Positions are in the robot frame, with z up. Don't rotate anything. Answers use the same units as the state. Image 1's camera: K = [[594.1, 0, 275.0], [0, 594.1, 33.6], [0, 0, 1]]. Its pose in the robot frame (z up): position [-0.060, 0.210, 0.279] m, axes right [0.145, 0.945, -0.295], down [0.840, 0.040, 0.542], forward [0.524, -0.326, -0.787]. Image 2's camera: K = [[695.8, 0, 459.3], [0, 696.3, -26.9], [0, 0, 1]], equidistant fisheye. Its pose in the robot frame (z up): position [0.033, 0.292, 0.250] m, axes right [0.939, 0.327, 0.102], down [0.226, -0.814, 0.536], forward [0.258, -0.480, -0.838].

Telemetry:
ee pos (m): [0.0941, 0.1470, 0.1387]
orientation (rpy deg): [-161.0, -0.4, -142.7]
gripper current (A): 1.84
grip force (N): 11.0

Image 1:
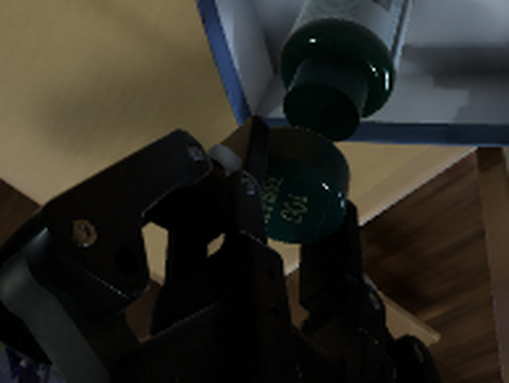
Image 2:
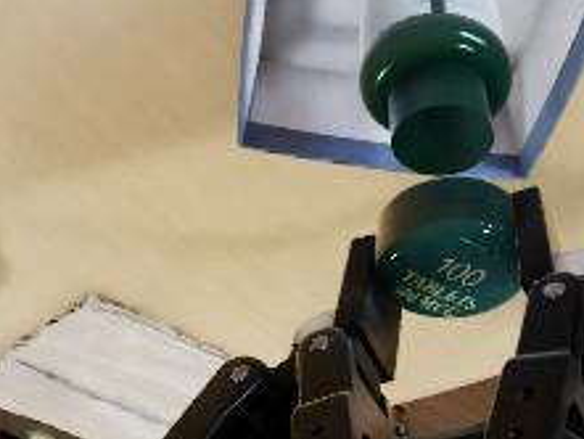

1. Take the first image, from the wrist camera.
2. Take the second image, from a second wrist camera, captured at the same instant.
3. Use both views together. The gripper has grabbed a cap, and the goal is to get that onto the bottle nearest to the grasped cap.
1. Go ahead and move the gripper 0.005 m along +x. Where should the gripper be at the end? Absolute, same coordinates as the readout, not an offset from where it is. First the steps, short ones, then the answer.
Now at [0.0941, 0.1470, 0.1387]
Move by [0.0050, 0.0000, 0.0000]
x: 0.0941 + 0.0050 = 0.0991
y: 0.1470 + 0.0000 = 0.1470
z: 0.1387 + 0.0000 = 0.1387
=> [0.0991, 0.1470, 0.1387]
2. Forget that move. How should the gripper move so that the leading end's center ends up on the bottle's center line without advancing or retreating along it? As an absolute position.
[0.0941, 0.1489, 0.1387]
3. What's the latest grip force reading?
11.0 N
